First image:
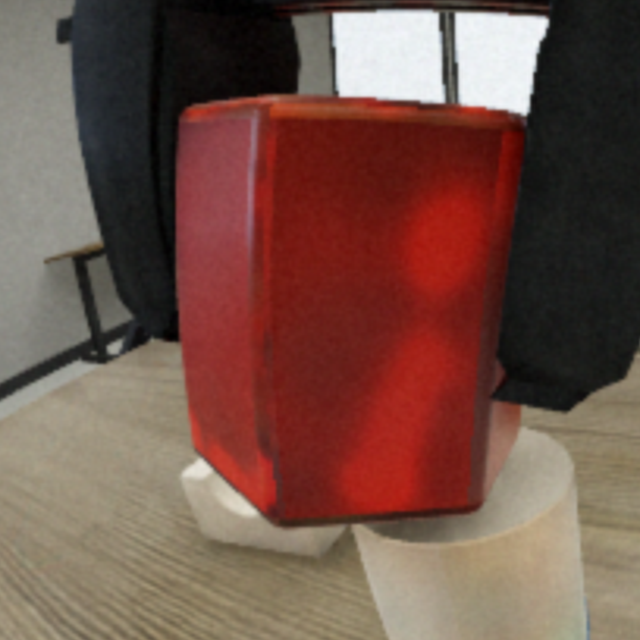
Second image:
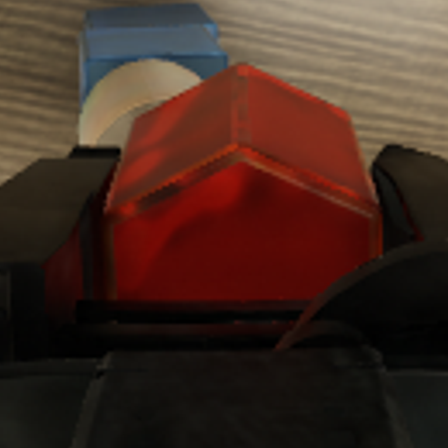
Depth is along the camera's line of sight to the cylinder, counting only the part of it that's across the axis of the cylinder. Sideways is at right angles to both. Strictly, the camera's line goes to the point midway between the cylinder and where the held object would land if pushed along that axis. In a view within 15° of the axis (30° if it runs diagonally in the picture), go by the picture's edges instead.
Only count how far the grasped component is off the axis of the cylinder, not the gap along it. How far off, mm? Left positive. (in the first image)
11.4 mm
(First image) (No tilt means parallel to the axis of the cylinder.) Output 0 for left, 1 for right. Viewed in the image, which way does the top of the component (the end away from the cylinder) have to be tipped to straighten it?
0
